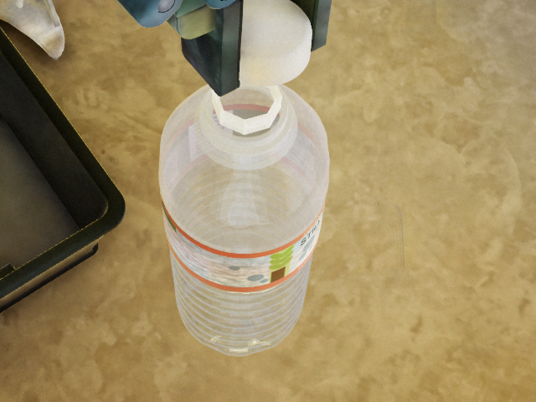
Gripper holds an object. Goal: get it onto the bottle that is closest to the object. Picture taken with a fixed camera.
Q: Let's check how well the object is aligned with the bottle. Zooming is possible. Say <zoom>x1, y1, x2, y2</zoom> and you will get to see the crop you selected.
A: <zoom>100, 0, 350, 250</zoom>
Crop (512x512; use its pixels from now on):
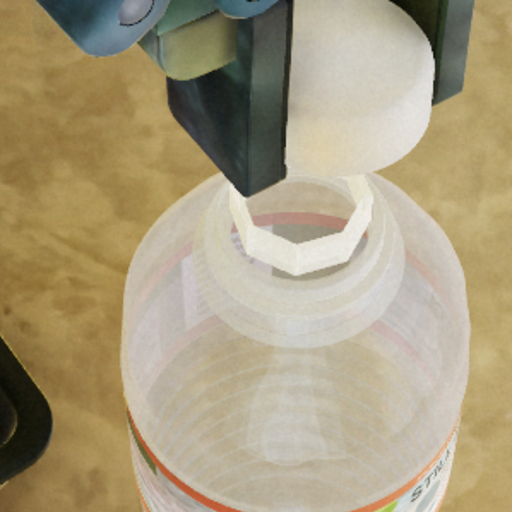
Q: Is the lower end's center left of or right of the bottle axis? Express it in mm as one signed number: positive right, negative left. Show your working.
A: Lower end at [335, 103], bottle at [301, 190]
Gap along the axis ≈ 31.1 mm
Pushed straight on, it lands at [328, 215]
Its miss has a component of 28.3 px right
Scale that way ≈ 6.25 px/mm
Offset = 28.3 / 6.25 = 4.5 mm
So: +4.5
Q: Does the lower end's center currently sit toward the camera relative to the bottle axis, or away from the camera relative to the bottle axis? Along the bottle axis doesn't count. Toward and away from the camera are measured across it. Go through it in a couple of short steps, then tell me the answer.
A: Lower end at [335, 103], bottle at [301, 190]
Gap along the axis ≈ 31.1 mm
Pushed straight on, it lands at [328, 215]
Its miss has a component of 23.6 px toward the camera
Scale that way ≈ 5.32 px/mm
Offset = 23.6 / 5.32 = 4.4 mm
So: toward
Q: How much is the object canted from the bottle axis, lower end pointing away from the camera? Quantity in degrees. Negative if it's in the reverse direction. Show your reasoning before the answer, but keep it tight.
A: If it were straight, the object would be seen about 35° from end-on
It's seen about 42° from end-on
Its tail end leans 42 - 35 = 7° away from the camera, so its lower end points toward the camera
So: -7
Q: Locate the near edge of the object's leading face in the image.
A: [332, 177]
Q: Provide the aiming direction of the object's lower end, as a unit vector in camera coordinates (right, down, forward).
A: [-0.05, 0.56, 0.83]
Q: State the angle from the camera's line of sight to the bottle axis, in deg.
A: 32°
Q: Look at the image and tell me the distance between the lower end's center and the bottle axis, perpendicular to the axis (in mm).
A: 6.3 mm
